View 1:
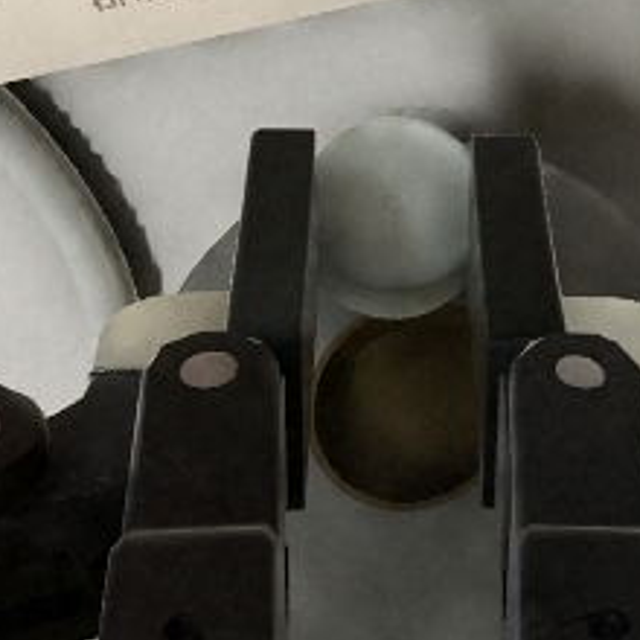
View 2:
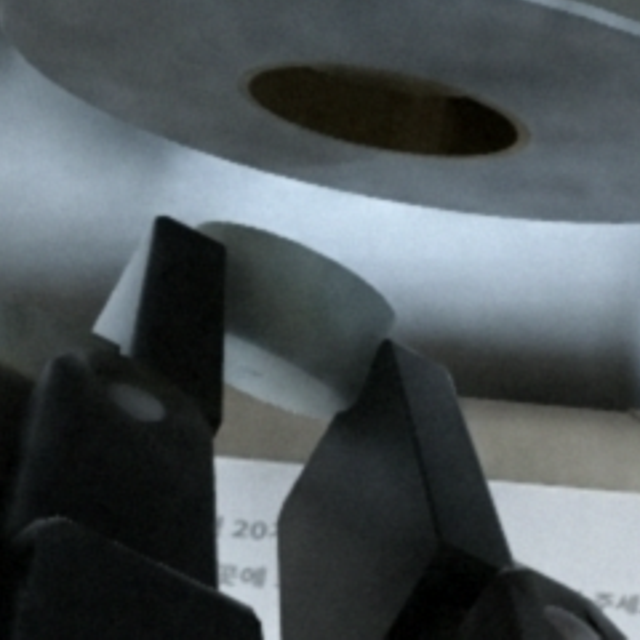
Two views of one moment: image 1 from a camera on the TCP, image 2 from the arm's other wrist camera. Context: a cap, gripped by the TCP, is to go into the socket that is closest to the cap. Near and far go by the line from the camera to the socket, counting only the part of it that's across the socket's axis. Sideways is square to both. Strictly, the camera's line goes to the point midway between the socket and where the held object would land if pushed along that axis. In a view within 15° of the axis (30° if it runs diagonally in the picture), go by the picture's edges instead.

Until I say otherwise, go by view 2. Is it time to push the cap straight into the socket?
Not yet. Tilt the cap's tail end 11° right and 9° to the far side, pivoting on its leading end. Move the cap 5.2 mm right and 15.6 mm to the near side. Then push it straight in.

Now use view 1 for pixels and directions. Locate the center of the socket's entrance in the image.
(411, 401)

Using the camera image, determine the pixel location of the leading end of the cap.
(393, 230)

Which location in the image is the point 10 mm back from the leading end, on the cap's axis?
(395, 200)

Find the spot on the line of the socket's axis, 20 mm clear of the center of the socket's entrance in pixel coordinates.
(373, 342)

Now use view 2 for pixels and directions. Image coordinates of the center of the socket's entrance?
(380, 114)

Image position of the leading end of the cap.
(292, 277)

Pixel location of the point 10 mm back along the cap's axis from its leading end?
(252, 370)

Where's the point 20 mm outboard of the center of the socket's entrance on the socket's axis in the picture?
(339, 334)

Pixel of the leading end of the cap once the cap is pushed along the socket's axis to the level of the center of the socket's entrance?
(319, 144)

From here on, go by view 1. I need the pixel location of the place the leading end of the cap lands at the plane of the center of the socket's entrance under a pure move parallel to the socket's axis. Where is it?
(417, 276)
